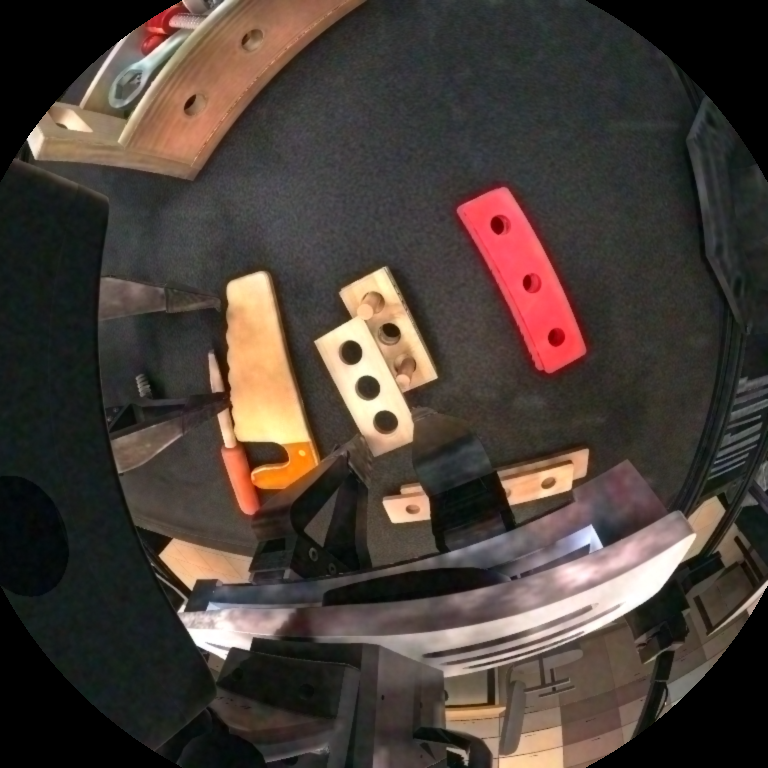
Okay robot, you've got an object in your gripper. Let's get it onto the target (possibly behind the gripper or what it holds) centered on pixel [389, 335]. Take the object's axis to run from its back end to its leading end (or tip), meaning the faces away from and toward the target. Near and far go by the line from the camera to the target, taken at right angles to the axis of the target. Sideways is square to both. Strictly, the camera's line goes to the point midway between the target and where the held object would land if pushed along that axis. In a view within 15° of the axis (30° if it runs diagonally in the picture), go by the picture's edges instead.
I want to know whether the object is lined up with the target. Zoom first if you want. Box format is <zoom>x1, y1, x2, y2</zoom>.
<zoom>260, 220, 540, 500</zoom>
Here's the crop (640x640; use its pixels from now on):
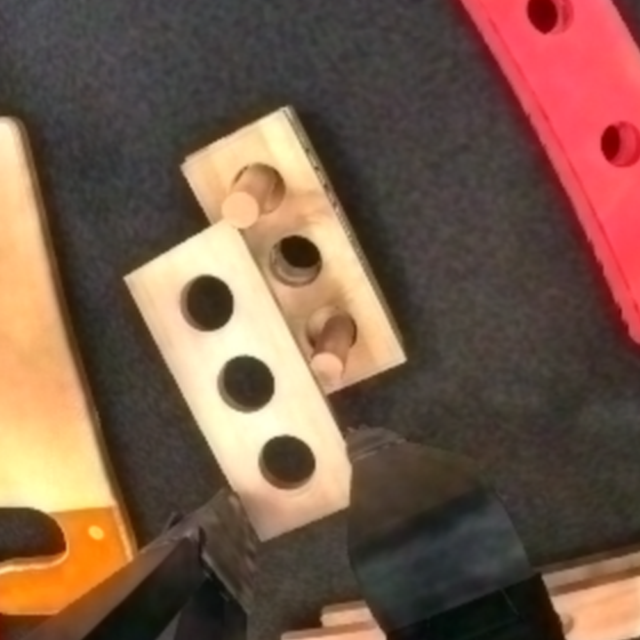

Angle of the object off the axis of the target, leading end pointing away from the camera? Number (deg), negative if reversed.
10

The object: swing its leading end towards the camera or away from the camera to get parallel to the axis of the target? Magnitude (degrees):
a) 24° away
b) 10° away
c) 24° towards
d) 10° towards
d

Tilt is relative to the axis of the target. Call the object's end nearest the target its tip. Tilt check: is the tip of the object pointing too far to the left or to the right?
right

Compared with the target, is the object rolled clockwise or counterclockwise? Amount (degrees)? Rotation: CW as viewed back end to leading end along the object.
2° counterclockwise

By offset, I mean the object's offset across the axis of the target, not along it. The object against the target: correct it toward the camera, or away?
toward the camera

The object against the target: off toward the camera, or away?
away

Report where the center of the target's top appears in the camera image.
(295, 263)

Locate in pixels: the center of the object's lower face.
(251, 381)

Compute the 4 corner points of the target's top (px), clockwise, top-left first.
(177, 164), (283, 107), (408, 361), (305, 403)

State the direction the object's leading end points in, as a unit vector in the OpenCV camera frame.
[0.18, -0.19, 0.97]

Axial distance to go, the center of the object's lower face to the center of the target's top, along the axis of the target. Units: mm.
21.4 mm

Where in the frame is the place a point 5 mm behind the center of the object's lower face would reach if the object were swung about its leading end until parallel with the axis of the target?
(246, 390)

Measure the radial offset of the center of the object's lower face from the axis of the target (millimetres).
23.8
